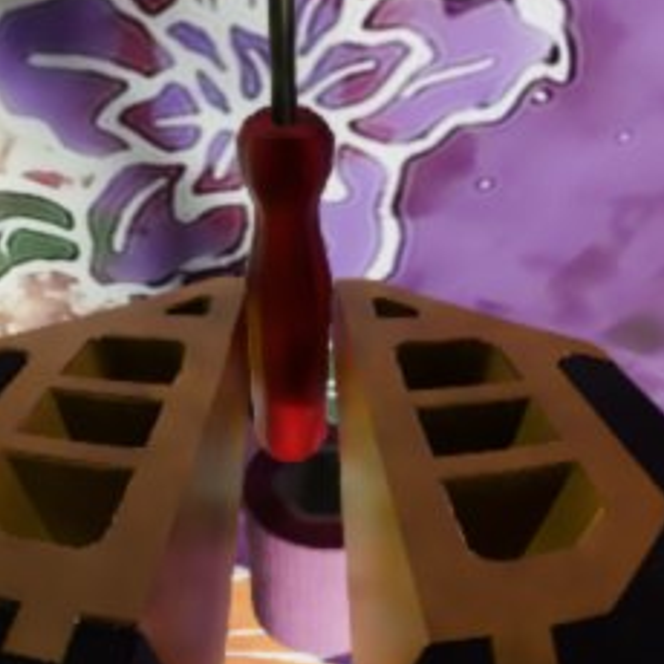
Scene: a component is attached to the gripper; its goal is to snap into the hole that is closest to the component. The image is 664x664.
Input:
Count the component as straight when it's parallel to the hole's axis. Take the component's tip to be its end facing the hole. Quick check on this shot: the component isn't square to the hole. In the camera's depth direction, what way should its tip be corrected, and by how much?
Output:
Toward the camera, 5°
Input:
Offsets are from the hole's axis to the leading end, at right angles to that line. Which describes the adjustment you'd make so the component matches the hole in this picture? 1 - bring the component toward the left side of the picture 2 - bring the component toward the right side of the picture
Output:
2
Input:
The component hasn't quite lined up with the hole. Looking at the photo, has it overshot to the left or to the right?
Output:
It has overshot to the left.
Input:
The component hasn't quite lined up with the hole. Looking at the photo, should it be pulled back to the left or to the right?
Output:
It should be pulled back to the right.
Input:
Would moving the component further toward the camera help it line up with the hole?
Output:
Yes
